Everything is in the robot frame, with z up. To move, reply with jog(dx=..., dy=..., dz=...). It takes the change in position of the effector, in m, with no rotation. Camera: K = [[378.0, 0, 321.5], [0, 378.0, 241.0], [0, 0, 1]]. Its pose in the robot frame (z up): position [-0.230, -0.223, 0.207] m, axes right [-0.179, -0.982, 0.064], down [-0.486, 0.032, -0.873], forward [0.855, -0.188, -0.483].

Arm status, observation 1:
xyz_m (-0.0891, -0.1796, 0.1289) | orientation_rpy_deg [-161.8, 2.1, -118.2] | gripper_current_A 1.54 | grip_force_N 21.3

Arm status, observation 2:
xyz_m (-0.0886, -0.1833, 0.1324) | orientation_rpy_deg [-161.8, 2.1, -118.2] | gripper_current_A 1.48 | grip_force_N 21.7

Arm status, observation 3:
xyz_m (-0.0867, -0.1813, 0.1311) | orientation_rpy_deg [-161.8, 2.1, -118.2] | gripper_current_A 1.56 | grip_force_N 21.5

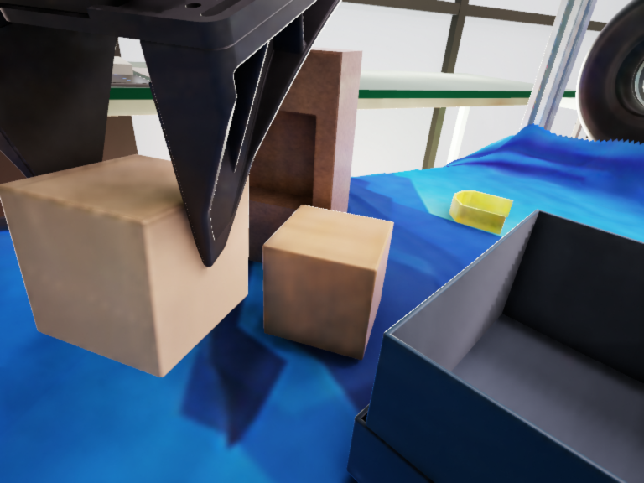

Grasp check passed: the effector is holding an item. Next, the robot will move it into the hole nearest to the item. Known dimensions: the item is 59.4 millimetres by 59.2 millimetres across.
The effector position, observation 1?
(-0.0891, -0.1796, 0.1289)
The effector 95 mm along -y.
jog(dx=0.0000, dy=-0.0950, dz=0.0000)
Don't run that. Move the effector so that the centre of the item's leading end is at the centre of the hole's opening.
jog(dx=0.0761, dy=-0.0397, dz=0.0090)
